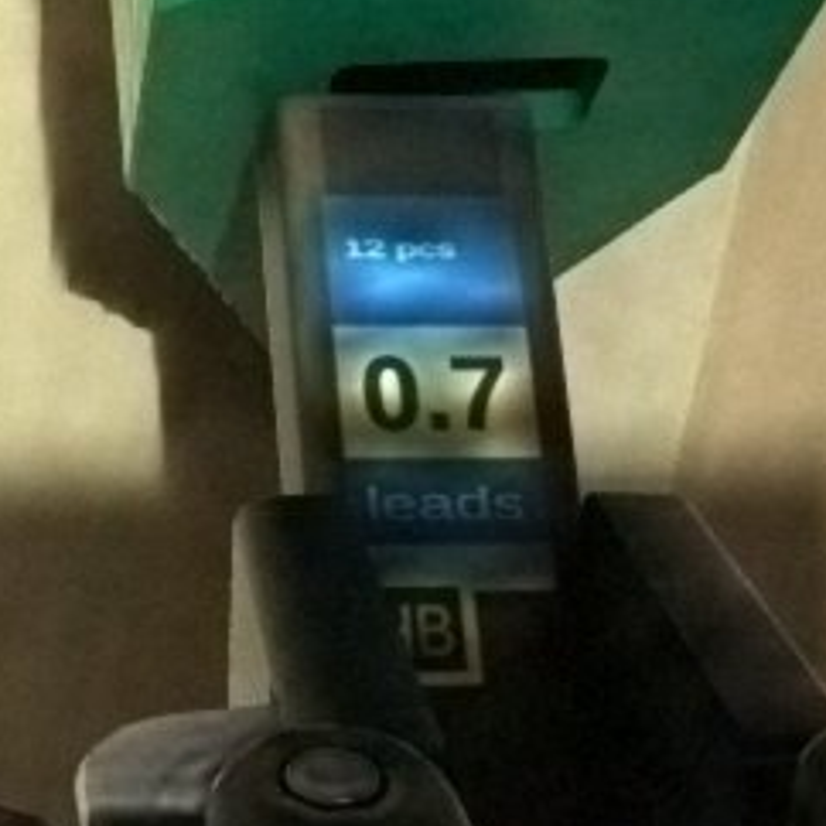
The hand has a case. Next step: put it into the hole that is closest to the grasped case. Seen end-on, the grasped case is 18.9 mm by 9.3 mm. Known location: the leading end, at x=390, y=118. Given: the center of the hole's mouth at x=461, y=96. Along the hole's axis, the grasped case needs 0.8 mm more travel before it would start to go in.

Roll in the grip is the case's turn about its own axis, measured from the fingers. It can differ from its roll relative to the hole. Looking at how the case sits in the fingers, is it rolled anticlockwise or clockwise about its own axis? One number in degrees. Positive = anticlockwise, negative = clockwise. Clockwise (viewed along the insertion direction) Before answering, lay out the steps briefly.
Across its leading end, its midline runs from x=261, y=116 to x=517, y=119
Square in the fingers, that would run from x=260, y=122 to x=520, y=114
So it's rolled about 5° clockwise
Answer: -5

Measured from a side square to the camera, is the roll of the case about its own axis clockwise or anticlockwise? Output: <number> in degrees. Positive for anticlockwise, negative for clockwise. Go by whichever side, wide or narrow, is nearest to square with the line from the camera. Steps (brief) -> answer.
Across its leading end, its midline runs from x=261, y=116 to x=517, y=119
Square to the camera, that would run from x=260, y=134 to x=523, y=102
So it's rolled about 16° clockwise
Answer: -16

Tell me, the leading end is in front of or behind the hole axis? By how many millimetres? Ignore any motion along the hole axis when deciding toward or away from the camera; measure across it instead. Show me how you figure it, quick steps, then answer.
Leading end at x=390, y=118, hole at x=461, y=96
Gap along the axis ≈ 0.8 mm
Pushed straight in, it lands at x=389, y=108
Its miss has a component of 0.8 px away from the viewer
Scale that way ≈ 6.61 px/mm
Offset = 0.8 / 6.61 = 0.1 mm
Answer: behind, 0.1 mm

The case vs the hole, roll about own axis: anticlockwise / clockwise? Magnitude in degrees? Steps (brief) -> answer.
Across its leading end, its midline runs from x=261, y=116 to x=517, y=119
Matched to the hole, that would run from x=260, y=121 to x=519, y=115
So it's rolled about 4° clockwise
Answer: clockwise, 4 deg
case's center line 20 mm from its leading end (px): x=416, y=374
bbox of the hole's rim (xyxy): [315, 56, 614, 135]
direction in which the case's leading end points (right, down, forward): [-0.04, -0.94, 0.34]
